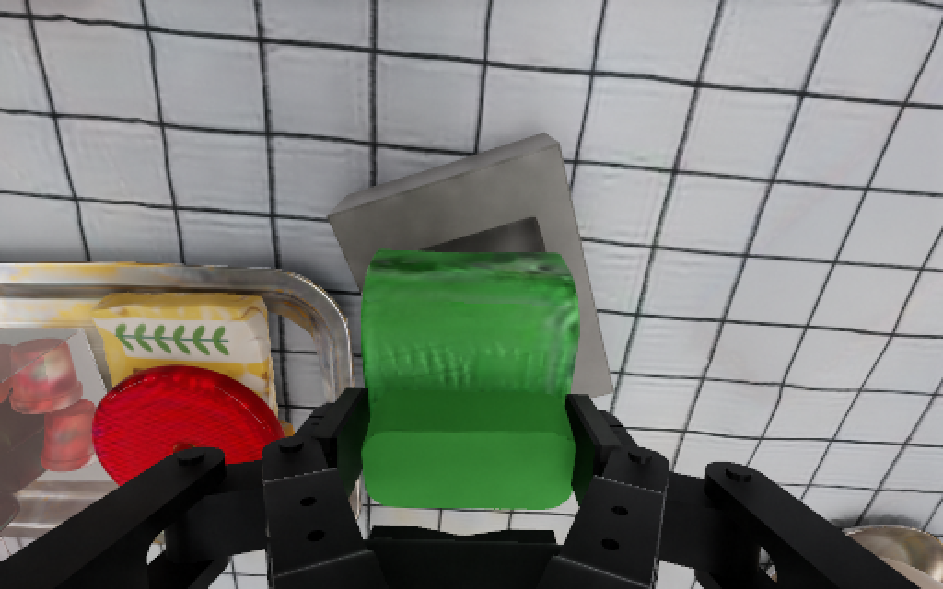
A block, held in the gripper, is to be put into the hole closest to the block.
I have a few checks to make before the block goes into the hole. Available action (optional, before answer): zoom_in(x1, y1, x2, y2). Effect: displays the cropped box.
zoom_in(310, 100, 680, 470)
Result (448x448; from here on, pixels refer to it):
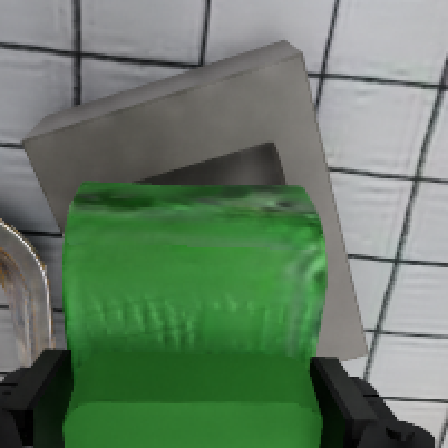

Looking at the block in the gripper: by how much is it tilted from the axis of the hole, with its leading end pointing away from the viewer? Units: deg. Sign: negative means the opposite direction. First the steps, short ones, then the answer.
Leading end at (190, 280)
50 mm back along its center line: (187, 383)
If it were straight, that would be at (190, 386)
The difference has a component of 2.8 px toward the viewer
At about 3.53 px/mm, that's 2.8 / 3.53 = 0.8 mm
Its back end leans asin(0.8 / 50) = 1° that way, so its leading end points away from the viewer
Answer: 1

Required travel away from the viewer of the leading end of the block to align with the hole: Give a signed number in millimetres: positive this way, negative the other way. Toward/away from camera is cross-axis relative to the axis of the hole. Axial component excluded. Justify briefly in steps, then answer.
Leading end at (190, 280), hole at (207, 251)
Gap along the axis ≈ 34.9 mm
Pushed straight in, it lands at (190, 234)
Its miss has a component of 17.8 px toward the viewer
Scale that way ≈ 2.48 px/mm
Offset = 17.8 / 2.48 = 7.2 mm
Answer: 7.2

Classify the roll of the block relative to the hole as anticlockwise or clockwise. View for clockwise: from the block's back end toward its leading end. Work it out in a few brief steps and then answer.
Across its leading end, its midline runs from (85, 278) to (294, 282)
Matched to the hole, that would run from (92, 307) to (292, 252)
So it's rolled about 18° clockwise
Answer: Clockwise

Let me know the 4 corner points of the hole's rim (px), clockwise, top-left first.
(88, 195), (275, 139), (316, 301), (149, 345)

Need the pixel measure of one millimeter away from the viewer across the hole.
2.4

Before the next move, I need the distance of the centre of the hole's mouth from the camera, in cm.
21.2 cm

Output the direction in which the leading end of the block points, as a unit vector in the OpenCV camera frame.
[0.00, -0.40, 0.92]

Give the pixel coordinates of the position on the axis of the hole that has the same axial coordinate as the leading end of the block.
(210, 300)

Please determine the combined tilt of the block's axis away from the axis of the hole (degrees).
1
